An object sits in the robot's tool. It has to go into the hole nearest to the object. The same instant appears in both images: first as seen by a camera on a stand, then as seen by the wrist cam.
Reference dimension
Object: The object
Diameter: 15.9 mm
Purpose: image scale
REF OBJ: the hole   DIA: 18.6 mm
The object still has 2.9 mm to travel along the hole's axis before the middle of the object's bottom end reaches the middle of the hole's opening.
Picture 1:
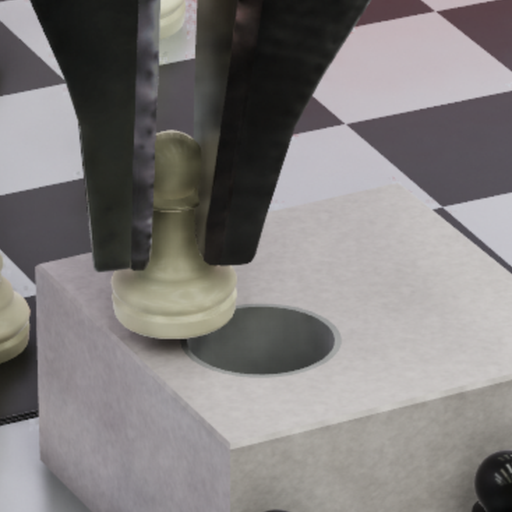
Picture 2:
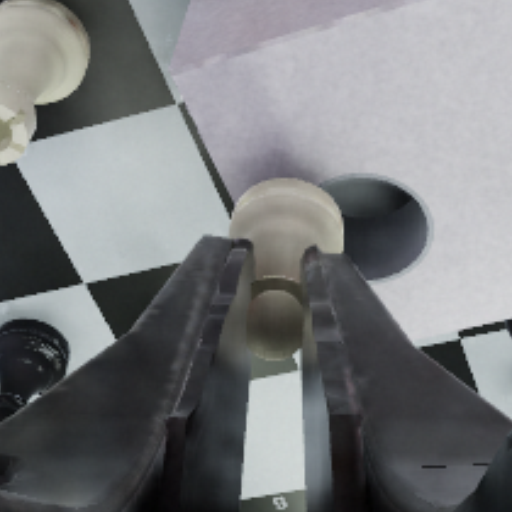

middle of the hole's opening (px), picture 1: [261, 340]
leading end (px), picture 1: [174, 311]
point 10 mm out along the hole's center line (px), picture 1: [260, 269]
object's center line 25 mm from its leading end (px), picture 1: [170, 134]
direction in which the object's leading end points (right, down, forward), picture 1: [0.00, 0.88, 0.47]
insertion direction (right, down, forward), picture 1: [-0.01, 0.89, 0.45]
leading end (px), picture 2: [287, 220]
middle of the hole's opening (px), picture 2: [362, 230]
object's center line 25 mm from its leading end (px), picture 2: [271, 350]
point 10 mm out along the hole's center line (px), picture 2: [362, 276]
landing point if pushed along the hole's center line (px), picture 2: [289, 207]
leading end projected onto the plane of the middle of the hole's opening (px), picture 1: [175, 331]
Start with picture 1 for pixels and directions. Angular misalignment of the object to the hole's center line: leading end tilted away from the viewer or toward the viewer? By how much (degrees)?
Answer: away, 1.1°
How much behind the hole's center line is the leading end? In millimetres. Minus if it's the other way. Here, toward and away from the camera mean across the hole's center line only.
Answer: 2.5
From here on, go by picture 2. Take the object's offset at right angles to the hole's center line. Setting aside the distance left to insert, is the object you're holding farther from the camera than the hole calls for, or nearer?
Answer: Nearer
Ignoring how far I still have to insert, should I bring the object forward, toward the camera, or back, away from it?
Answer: I should bring it back.
